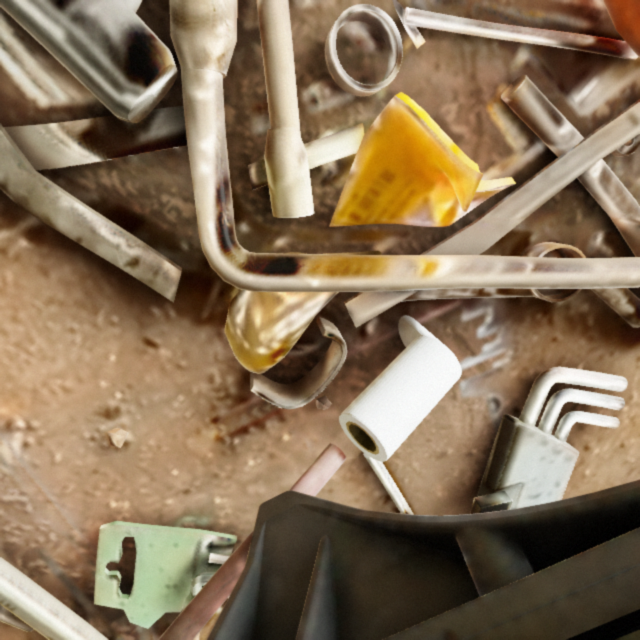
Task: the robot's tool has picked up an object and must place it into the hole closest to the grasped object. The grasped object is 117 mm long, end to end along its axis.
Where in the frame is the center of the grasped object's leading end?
x=337, y=451
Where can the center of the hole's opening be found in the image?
x=362, y=438
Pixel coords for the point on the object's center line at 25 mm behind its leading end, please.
x=289, y=507
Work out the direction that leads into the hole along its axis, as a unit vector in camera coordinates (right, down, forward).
[0.68, -0.59, 0.43]
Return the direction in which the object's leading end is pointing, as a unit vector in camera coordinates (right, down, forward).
[0.64, -0.60, 0.48]
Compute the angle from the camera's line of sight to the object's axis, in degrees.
71
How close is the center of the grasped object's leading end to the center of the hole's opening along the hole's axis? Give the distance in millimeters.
10.1 mm
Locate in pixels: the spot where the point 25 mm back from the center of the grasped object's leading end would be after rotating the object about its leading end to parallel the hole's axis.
x=286, y=504
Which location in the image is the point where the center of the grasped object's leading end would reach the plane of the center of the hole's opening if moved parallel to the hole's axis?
x=356, y=431
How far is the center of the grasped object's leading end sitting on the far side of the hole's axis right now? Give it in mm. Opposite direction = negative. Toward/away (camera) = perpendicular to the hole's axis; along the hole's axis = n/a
-0.2
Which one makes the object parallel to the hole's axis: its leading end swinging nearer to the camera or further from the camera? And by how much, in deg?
3° nearer
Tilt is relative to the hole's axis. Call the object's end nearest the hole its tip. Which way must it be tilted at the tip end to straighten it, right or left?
right
